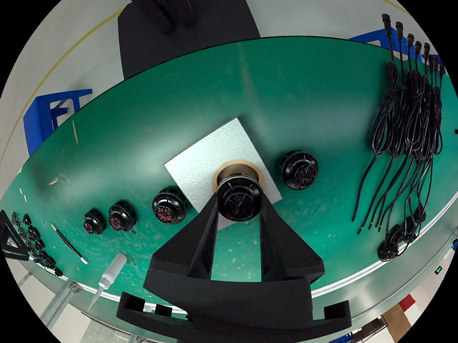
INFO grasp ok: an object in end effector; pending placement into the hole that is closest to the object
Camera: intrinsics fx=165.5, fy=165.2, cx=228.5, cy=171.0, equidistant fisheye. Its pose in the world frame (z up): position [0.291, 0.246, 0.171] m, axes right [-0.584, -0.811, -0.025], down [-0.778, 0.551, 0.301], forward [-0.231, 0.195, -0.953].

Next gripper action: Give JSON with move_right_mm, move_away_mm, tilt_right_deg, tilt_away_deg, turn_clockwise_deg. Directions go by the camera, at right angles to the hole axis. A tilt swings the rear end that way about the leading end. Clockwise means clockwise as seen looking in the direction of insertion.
{"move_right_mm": -0.3, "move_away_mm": -6.1, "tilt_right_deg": 1, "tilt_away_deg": 5, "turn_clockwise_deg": 0}
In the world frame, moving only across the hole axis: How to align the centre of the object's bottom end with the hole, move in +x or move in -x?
+x
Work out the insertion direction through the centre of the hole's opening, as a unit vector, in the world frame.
[0.00, 0.00, -1.00]
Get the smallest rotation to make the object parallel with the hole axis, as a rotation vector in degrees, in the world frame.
[-2, -5, 0]
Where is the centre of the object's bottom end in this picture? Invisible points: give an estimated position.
(239, 193)
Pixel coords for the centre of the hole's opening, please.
(238, 185)
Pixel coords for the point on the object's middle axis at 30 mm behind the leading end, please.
(239, 209)
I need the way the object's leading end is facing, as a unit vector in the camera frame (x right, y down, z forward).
[0.05, -0.22, 0.97]
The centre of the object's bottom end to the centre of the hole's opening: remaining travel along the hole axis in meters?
0.005 m
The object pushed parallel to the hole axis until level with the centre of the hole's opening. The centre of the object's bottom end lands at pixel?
(239, 191)
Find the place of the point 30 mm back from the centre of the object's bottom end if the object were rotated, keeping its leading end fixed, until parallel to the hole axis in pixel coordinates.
(240, 212)
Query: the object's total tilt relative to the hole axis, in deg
5 degrees
